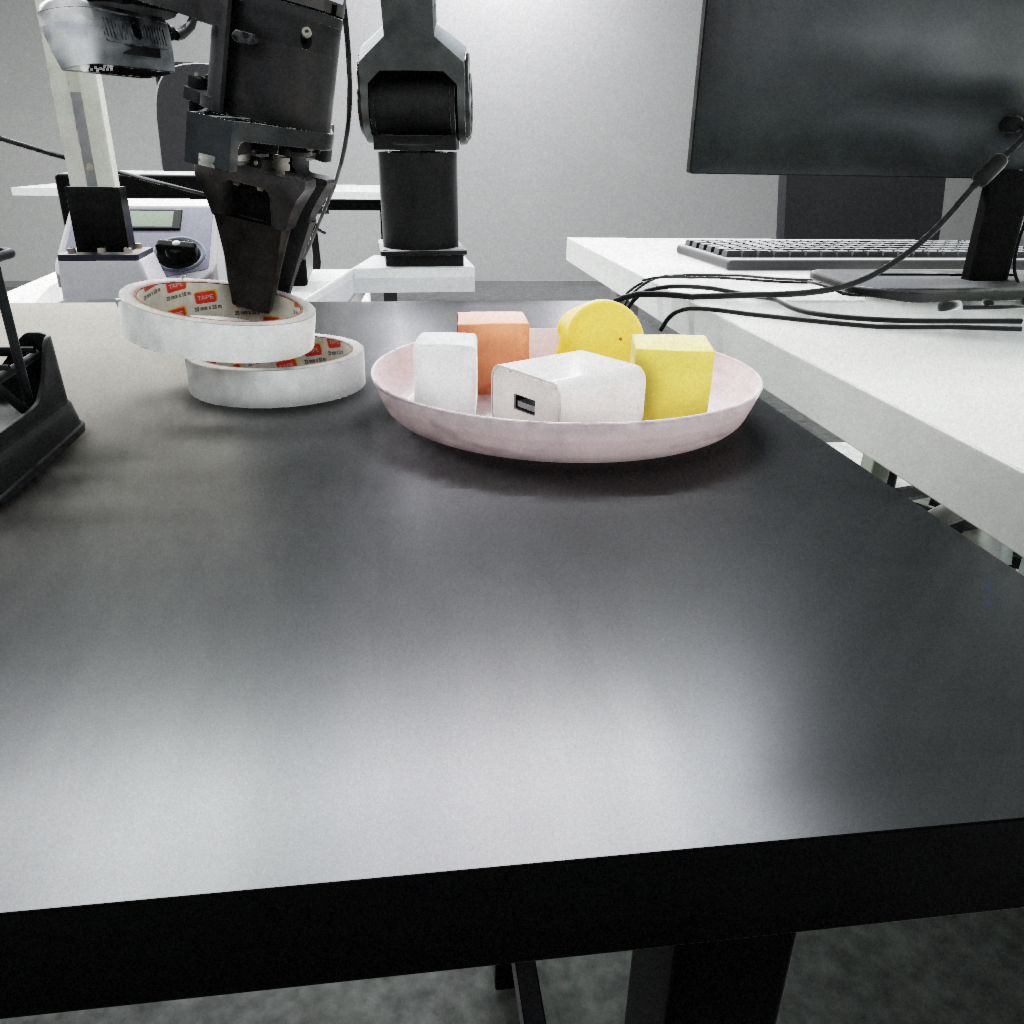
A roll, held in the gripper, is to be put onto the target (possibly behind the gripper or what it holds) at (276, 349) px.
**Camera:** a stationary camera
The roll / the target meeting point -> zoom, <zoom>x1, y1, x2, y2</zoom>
<zoom>0, 80, 480, 560</zoom>
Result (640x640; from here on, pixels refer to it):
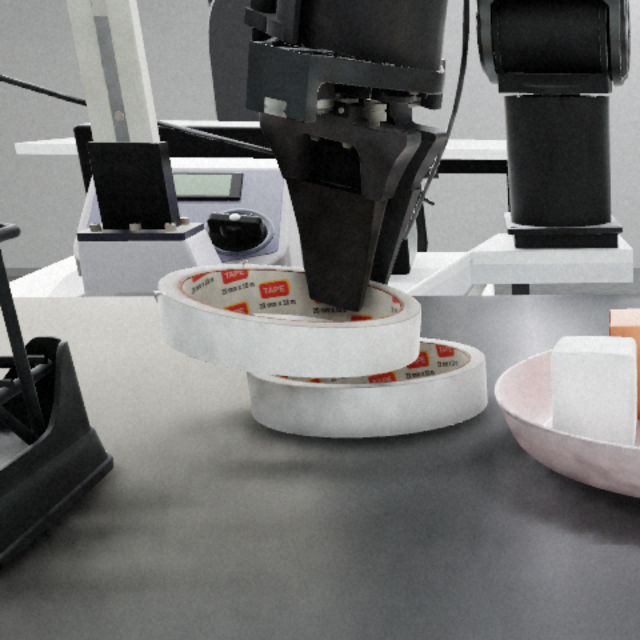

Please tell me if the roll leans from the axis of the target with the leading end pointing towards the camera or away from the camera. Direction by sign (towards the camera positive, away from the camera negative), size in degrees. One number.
-4.1

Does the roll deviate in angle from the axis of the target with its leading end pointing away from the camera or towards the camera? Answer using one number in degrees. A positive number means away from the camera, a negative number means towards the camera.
4.1

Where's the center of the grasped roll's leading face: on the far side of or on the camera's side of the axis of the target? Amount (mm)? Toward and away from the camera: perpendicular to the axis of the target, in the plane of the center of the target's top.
Unclear from this view: somewhere between 8.0 mm to the camera's side and 3.0 mm to the far side. I'd look again from closer, or from another side.

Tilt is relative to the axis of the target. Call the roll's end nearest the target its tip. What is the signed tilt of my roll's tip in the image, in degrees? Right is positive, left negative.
-7.1°

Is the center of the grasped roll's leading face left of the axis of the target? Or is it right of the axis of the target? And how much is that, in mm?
Left, 26.3 mm

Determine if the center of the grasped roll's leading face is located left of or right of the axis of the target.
Left
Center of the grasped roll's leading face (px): [294, 341]
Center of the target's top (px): [368, 359]
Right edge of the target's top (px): [484, 353]
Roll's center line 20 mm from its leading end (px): [294, 288]
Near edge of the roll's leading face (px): [293, 377]
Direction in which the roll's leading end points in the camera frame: [-0.16, 0.89, 0.42]
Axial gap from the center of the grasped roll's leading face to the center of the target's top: 9.3 mm
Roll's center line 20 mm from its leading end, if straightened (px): [287, 287]
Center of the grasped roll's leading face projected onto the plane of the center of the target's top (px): [297, 365]
